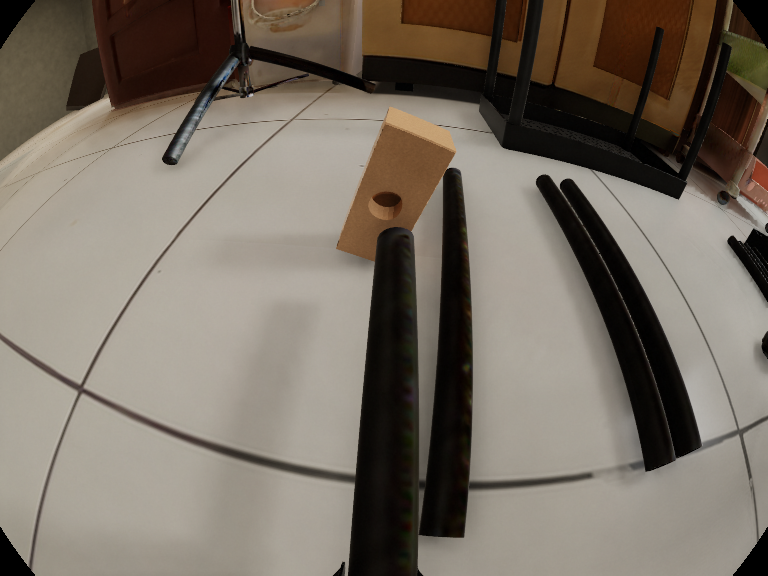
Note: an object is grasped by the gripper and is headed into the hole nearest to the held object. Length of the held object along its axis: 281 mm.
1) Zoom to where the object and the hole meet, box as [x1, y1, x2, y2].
[270, 140, 480, 350]
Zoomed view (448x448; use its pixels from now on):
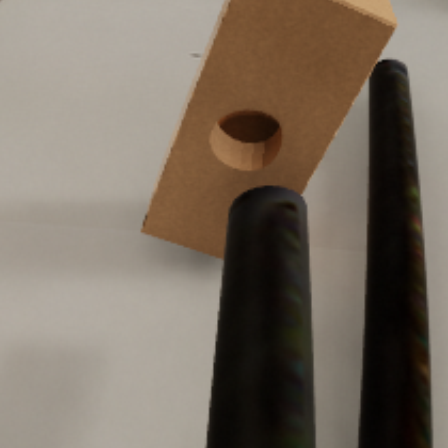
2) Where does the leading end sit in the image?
[268, 215]
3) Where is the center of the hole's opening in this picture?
[246, 139]
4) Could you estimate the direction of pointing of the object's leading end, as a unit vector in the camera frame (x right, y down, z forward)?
[0.05, -0.71, 0.70]
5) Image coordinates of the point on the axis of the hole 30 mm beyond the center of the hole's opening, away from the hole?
[237, 210]
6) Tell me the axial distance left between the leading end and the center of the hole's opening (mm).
28 mm
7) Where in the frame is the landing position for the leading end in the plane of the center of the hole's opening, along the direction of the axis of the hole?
[273, 150]
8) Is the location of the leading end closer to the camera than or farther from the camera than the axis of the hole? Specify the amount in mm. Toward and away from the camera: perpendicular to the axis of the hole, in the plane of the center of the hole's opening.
Farther, 2 mm
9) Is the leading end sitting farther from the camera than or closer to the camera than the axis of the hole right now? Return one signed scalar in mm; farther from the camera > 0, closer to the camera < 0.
2
